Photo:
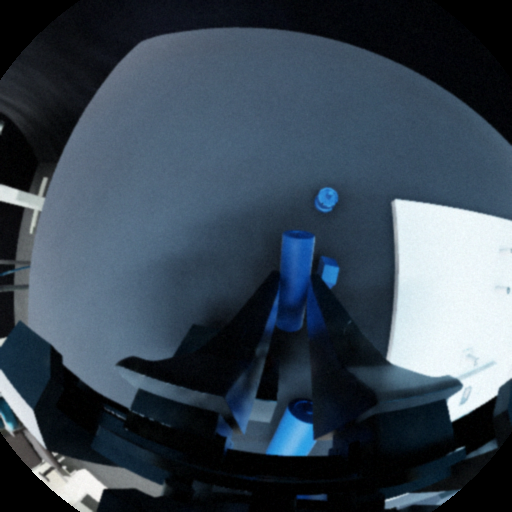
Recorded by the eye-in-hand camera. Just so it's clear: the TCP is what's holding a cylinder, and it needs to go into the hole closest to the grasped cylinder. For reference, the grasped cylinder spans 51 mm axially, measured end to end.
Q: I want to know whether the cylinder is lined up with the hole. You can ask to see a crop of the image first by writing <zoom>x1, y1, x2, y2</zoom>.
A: <zoom>220, 220, 390, 390</zoom>
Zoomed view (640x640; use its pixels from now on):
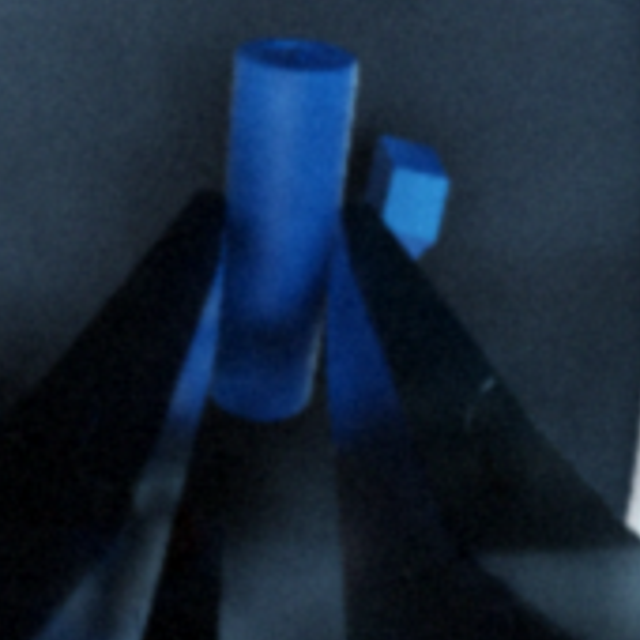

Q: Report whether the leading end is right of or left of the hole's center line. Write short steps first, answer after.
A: Leading end at (258, 393), hole at (133, 521)
Gap along the axis ≈ 24.8 mm
Pushed straight in, it lands at (230, 510)
Its miss has a component of 93.2 px right
Scale that way ≈ 6.32 px/mm
Offset = 93.2 / 6.32 = 14.7 mm
So: Right

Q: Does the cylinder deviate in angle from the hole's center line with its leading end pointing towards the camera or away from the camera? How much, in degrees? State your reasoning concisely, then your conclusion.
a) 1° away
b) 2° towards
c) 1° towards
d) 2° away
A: If it were straight, the cylinder would be seen about 53° from end-on
It's seen about 51° from end-on
Its back end leans 53 - 51 = 2° towards the camera, so its leading end points away from the camera
So: d

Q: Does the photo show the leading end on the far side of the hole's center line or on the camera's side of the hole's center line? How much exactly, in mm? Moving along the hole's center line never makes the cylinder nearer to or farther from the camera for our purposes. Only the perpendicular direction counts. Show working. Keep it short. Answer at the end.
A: Leading end at (258, 393), hole at (133, 521)
Gap along the axis ≈ 24.8 mm
Pushed straight in, it lands at (230, 510)
Its miss has a component of 28.3 px away from the camera
Scale that way ≈ 4.46 px/mm
Offset = 28.3 / 4.46 = 6.3 mm
So: 6.3 mm to the far side

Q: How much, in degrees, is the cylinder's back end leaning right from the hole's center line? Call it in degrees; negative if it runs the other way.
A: -4

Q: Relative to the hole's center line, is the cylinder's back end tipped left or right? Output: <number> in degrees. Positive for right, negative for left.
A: -4

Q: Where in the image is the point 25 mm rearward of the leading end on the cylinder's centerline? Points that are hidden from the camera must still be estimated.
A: (277, 243)

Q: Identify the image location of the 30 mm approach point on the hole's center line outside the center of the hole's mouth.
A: (154, 373)

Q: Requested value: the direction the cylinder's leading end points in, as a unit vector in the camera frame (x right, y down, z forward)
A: [-0.02, 0.93, 0.37]

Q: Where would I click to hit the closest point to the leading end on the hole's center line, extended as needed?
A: (150, 403)
